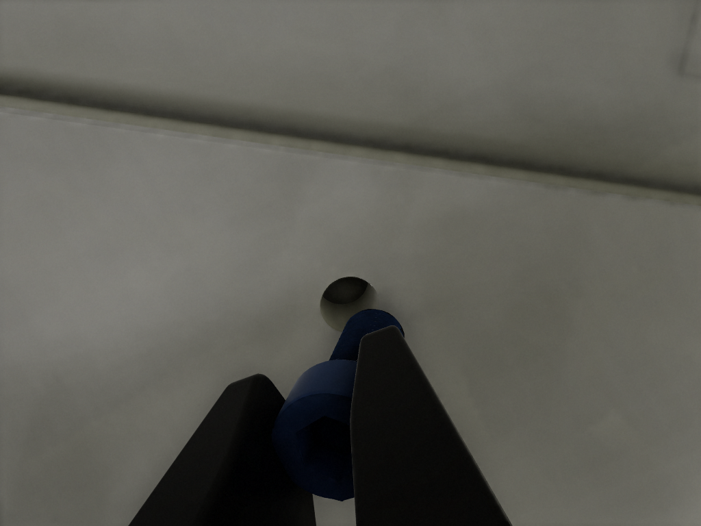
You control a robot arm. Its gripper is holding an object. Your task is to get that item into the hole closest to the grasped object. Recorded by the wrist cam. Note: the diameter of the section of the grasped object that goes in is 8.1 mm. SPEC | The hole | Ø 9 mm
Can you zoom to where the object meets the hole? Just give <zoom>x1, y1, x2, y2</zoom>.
<zoom>250, 150, 560, 460</zoom>
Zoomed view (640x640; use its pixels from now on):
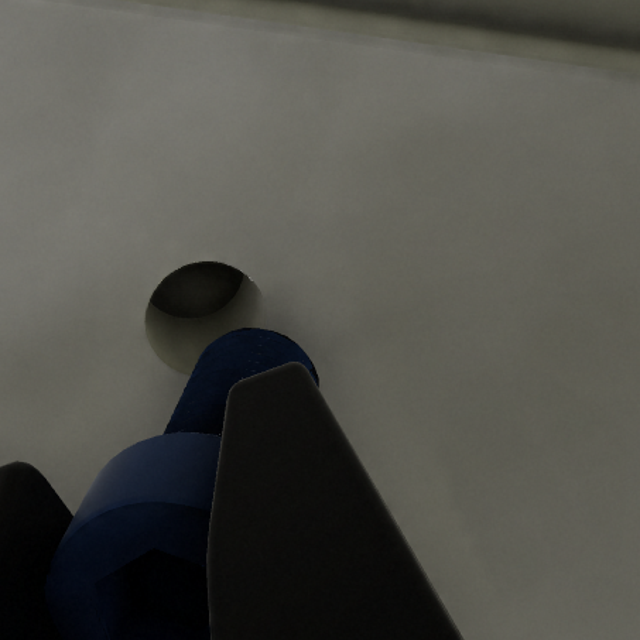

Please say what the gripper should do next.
Swing the object's back end 16 degrees right, pivoting on its leading end. Move the object 2.1 mm left and 1.2 mm to the far side. Then slide it straight in.

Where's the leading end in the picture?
(257,382)

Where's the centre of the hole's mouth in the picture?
(206,320)

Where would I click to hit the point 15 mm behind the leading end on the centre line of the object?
(215,491)

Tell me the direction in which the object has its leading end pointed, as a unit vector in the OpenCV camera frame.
[0.18, -0.33, 0.93]

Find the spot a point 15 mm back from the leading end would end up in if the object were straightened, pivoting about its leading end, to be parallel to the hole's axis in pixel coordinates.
(289,478)

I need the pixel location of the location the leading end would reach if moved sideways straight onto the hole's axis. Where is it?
(232,409)

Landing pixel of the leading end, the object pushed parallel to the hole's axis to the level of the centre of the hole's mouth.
(227,296)
